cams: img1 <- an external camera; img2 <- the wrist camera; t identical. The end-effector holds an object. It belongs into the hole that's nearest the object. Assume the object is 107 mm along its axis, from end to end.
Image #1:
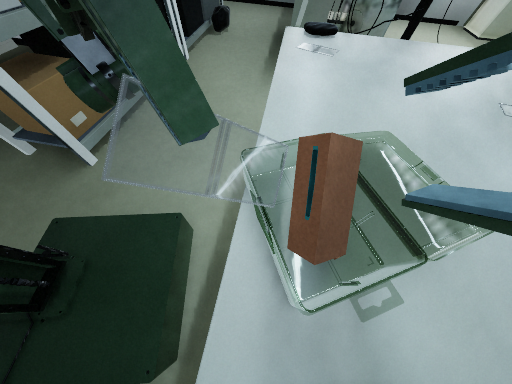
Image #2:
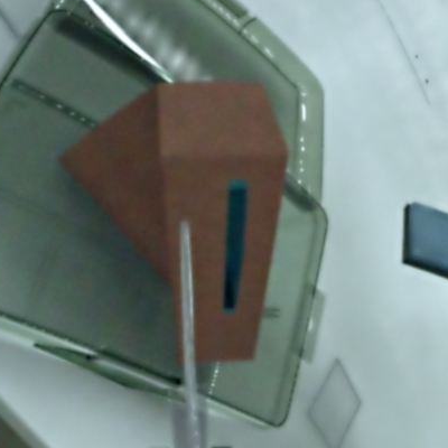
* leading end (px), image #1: (281, 177)
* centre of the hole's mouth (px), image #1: (311, 184)
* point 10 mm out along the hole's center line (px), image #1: (302, 183)
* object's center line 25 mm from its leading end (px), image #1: (256, 169)
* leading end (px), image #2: (188, 298)
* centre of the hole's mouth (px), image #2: (234, 255)
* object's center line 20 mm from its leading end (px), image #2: (192, 350)
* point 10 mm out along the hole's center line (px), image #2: (237, 280)
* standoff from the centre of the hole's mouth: 19.0 mm
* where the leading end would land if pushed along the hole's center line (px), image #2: (184, 249)
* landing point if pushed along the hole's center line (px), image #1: (298, 178)

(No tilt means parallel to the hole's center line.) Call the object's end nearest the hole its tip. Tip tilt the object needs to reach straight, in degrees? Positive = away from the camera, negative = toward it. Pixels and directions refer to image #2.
-10.1°

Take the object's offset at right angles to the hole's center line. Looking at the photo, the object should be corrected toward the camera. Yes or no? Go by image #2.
No

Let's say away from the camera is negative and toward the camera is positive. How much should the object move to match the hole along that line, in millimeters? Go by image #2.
-4.8 mm

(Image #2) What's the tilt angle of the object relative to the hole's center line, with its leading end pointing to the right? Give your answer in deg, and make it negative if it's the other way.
-1.0
